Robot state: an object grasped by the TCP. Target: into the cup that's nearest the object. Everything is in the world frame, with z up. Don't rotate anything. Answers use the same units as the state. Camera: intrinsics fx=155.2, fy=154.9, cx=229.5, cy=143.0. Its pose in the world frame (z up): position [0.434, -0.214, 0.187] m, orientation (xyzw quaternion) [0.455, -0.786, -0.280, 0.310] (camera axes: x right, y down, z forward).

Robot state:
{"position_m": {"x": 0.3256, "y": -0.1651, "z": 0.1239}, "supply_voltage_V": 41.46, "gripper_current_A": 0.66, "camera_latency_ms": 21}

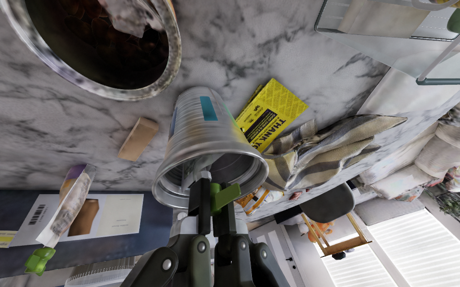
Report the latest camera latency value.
21 ms
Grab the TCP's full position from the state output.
{"x": 0.3256, "y": -0.1651, "z": 0.1239}
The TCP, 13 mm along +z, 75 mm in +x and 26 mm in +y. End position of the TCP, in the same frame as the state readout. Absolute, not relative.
{"x": 0.4006, "y": -0.1391, "z": 0.1369}
